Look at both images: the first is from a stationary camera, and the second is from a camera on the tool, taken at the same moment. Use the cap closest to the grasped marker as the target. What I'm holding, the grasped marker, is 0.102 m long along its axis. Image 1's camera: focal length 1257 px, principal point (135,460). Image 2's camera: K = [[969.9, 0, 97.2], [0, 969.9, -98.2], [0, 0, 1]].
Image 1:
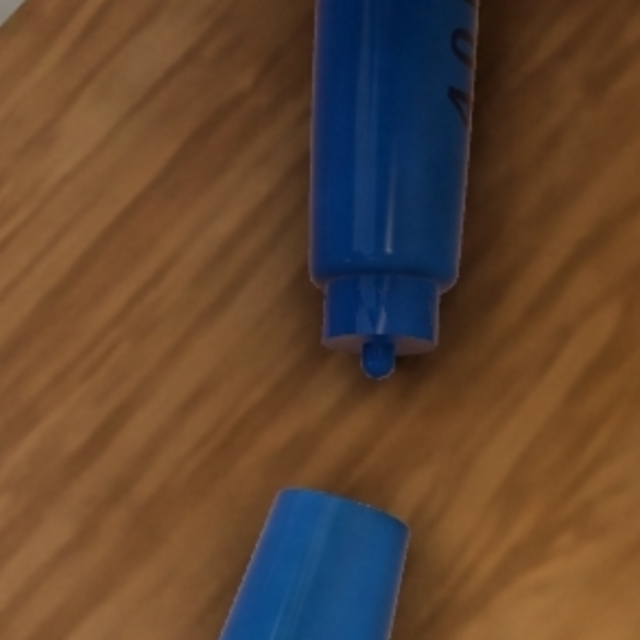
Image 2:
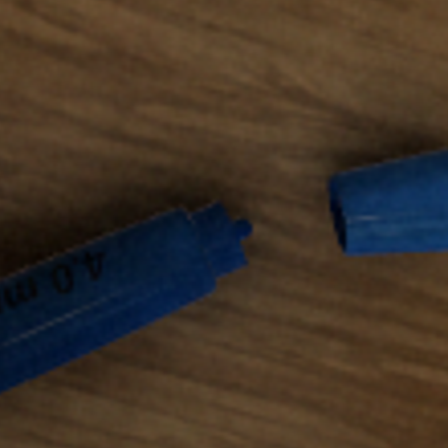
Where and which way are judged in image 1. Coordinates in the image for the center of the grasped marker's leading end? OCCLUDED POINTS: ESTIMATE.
(377,378)
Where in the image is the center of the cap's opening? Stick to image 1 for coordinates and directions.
(343,510)
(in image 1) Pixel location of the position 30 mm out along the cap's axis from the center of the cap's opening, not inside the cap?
(420,251)
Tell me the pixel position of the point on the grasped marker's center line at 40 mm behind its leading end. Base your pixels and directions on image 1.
(395,24)
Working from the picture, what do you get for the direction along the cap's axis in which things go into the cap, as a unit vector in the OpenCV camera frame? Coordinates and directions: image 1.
[-0.31, 0.94, -0.17]
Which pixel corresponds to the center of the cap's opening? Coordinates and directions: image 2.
(337,214)
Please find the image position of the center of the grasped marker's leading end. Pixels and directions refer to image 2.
(251,223)
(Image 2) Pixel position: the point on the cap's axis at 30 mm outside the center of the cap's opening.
(174,237)
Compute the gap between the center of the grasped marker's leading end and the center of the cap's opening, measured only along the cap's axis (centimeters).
1.5 cm
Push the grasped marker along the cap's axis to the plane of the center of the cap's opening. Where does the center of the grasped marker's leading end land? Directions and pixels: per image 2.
(334,212)
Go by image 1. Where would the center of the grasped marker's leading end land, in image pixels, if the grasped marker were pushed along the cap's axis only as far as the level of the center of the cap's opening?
(337,512)
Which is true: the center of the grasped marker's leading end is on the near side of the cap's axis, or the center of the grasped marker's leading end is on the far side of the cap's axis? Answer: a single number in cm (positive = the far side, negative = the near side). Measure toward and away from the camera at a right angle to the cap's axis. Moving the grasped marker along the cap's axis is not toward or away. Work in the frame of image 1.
+0.2
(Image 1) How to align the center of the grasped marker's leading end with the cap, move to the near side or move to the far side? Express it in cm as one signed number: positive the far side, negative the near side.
-0.2
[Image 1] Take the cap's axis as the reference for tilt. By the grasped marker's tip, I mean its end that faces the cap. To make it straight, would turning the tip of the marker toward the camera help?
Yes
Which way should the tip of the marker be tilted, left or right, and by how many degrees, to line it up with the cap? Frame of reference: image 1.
Left, 13 degrees
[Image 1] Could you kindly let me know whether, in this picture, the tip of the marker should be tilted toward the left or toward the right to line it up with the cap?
The tip should be tilted toward the left.
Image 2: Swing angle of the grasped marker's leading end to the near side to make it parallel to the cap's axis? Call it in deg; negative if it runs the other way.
+1
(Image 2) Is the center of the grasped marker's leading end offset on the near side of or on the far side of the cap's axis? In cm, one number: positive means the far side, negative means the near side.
+0.2
